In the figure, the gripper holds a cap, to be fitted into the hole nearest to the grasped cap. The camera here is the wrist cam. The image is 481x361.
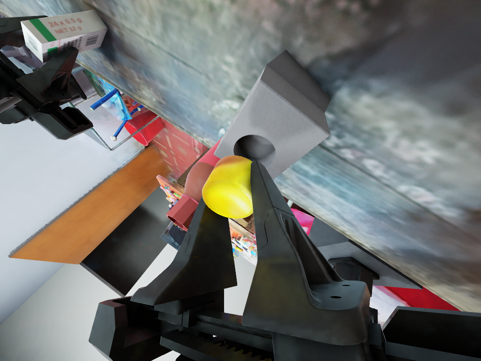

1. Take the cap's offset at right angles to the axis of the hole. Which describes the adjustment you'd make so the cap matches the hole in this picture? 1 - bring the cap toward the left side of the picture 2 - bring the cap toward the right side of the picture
2

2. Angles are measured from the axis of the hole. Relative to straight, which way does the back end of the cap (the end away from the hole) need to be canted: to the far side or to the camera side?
Far side

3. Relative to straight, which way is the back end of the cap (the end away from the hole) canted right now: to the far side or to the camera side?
Camera side
